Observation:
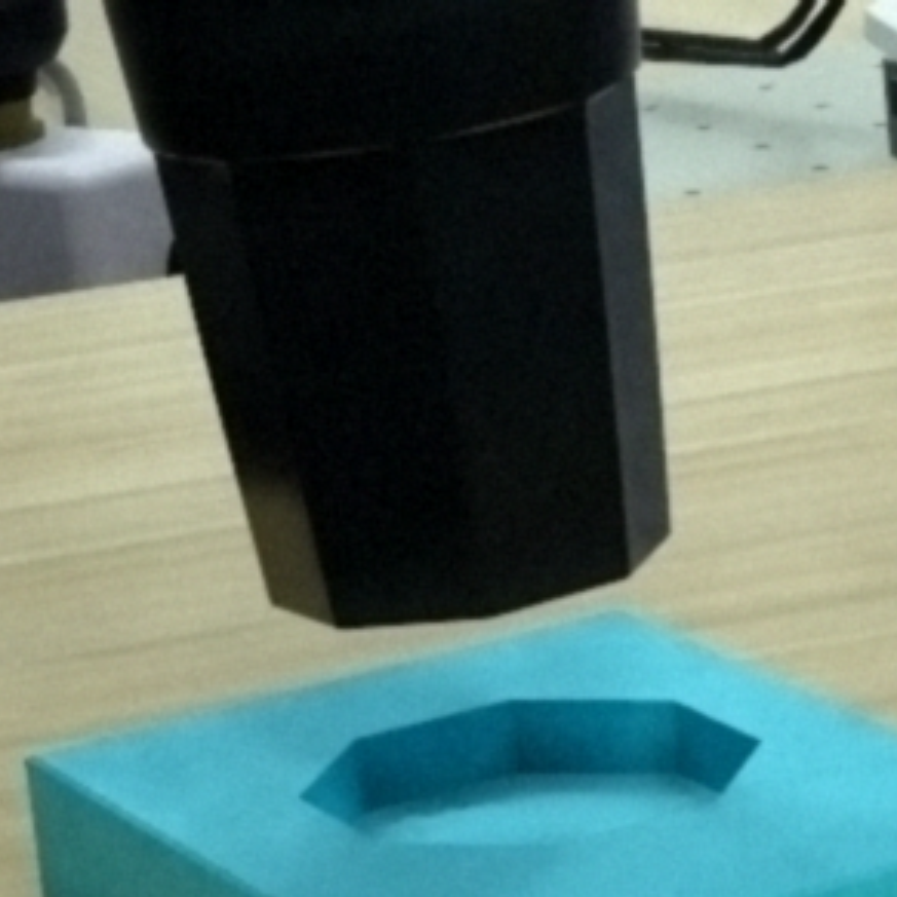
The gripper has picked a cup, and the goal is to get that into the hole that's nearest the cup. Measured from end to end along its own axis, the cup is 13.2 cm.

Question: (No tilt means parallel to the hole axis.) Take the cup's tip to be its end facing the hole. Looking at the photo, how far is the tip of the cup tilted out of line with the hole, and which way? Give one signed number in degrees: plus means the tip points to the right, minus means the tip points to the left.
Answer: 4°
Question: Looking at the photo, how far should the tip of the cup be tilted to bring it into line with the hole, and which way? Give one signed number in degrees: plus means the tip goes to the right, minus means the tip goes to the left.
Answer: -4°
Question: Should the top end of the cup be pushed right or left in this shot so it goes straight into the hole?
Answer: Right.
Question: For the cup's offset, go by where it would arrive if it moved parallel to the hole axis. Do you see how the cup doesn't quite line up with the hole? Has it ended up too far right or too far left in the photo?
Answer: It's ended up too far left.
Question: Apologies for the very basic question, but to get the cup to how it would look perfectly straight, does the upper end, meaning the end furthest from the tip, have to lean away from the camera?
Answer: No
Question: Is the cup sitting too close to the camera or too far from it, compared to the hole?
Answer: Too far
